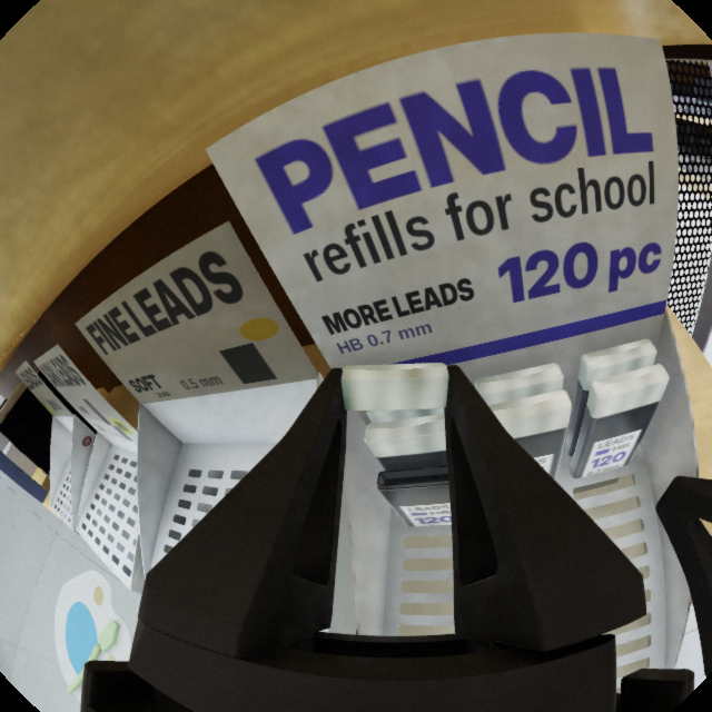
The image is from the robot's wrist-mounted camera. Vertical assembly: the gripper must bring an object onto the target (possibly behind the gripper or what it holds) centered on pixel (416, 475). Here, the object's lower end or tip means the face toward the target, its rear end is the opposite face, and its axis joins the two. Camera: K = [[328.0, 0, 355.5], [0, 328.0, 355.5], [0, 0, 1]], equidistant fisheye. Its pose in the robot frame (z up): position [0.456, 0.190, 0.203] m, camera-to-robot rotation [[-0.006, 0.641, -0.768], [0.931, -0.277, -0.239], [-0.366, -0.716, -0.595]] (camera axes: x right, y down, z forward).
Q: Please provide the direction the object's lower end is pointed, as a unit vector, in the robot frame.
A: [0.17, -0.27, -0.95]

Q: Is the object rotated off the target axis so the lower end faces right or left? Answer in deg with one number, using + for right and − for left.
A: -17.9

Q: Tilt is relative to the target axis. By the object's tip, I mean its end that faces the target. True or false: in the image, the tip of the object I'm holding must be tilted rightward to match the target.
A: True

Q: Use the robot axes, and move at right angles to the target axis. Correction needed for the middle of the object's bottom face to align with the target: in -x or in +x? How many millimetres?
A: 9.2 mm +x

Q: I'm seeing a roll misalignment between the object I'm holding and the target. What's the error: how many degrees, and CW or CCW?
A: 6.2° CCW

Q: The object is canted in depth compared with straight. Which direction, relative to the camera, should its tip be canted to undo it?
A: Away from the camera

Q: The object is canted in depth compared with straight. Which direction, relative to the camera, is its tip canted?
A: Toward the camera

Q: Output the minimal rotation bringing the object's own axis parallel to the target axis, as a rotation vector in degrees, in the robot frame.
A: [16, 10, 0]

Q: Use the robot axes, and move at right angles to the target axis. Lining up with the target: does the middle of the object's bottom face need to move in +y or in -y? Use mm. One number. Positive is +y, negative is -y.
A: -2.2

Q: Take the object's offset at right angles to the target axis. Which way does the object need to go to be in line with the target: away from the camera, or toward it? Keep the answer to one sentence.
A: It needs to go toward the camera.

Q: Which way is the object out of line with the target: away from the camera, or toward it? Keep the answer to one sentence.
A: It is out of line away from the camera.

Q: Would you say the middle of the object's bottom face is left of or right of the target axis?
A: Right

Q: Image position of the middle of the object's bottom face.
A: [395, 402]

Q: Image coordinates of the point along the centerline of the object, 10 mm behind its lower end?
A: [394, 375]

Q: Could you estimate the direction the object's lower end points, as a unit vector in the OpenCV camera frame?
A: [0.09, 0.86, 0.50]

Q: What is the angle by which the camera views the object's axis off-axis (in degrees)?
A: 51.5

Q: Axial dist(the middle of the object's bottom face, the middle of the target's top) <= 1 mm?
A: No

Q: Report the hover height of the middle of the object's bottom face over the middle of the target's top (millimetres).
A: 32.6

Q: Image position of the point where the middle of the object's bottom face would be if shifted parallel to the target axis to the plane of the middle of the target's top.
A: [418, 454]
